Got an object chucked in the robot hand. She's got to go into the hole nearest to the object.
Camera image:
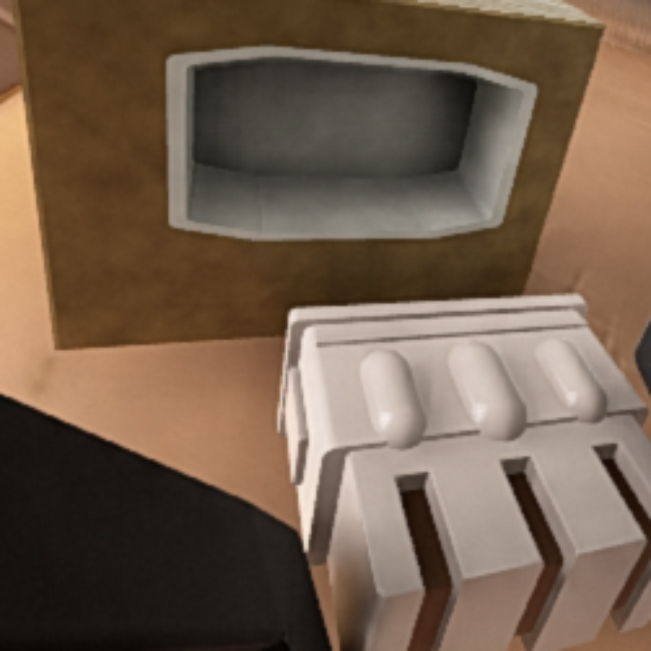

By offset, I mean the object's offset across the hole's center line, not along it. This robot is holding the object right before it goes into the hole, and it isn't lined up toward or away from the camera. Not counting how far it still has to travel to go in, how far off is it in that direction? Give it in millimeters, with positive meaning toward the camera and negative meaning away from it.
-29.3 mm
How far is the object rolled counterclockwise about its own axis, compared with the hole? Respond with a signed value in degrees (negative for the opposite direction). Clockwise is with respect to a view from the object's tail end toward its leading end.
-1
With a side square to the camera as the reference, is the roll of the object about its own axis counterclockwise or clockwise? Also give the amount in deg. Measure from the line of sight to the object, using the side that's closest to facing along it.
26° clockwise
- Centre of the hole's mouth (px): (360, 153)
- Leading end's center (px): (434, 356)
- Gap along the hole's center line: 11.6 mm
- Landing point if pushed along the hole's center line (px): (414, 303)
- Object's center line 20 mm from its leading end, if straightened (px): (481, 480)
